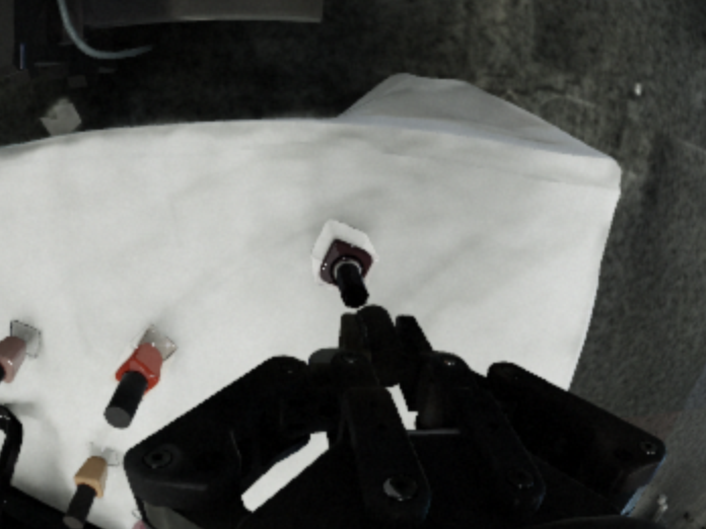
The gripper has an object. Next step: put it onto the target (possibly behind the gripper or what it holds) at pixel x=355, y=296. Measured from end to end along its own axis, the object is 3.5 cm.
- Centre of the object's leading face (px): [371, 322]
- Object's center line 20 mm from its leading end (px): [379, 348]
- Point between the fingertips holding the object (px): [374, 336]
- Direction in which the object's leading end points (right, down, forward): [-0.02, -0.44, 0.90]
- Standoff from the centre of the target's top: 20.9 mm
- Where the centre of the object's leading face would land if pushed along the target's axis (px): [363, 300]
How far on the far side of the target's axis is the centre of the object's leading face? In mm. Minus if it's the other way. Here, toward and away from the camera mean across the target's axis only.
+3.4
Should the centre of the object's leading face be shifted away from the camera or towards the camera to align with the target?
Towards
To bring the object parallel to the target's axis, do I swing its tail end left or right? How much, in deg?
0 degrees
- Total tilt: 0 degrees
